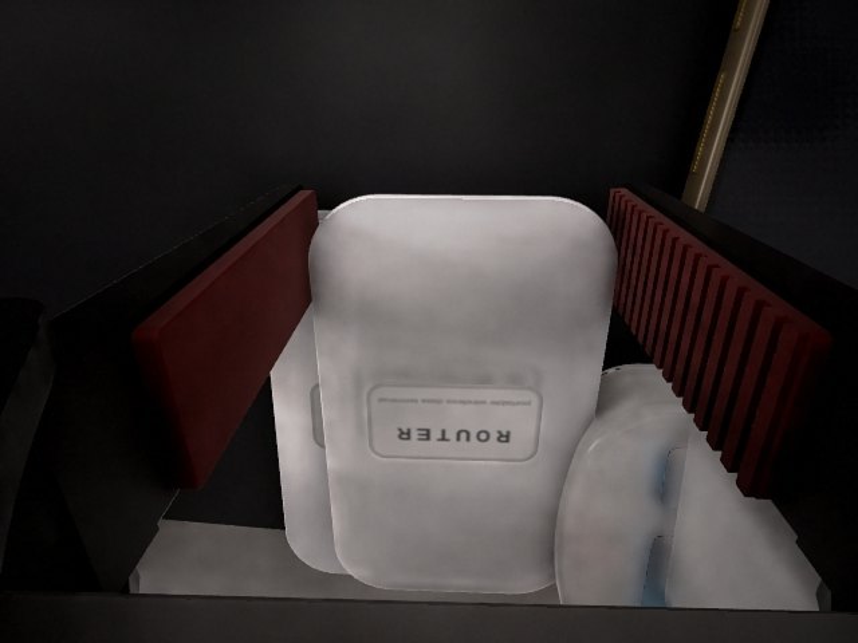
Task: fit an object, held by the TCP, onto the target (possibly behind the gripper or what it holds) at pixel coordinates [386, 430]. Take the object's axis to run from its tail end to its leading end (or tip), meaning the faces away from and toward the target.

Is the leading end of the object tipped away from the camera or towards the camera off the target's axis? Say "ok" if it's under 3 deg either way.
Towards
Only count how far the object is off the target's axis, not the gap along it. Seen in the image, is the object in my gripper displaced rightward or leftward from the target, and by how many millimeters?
Rightward, 17.5 mm
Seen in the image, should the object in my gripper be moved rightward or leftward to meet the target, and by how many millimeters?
Leftward, 17.5 mm
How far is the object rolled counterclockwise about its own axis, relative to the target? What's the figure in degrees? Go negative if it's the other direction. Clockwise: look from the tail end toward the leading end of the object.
0
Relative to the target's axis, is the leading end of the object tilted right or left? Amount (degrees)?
0 deg
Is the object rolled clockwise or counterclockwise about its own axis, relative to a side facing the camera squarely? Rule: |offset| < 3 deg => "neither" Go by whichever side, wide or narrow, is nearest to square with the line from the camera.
neither
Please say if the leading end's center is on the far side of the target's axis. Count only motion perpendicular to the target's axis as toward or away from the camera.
No
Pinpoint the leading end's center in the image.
[456, 426]
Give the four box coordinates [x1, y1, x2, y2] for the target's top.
[263, 240, 505, 580]
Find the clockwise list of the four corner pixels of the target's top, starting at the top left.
[263, 240], [505, 245], [483, 580], [296, 572]
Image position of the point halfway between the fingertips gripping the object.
[459, 231]
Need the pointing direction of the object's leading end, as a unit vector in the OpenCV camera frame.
[0.04, -0.41, 0.91]
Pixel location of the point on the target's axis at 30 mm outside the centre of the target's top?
[371, 505]
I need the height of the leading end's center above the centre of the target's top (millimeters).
14.5
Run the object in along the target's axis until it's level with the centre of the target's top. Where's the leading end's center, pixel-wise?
[456, 397]
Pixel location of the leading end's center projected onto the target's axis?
[380, 462]
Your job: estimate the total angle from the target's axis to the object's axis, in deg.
4
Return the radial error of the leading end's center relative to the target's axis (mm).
21.4
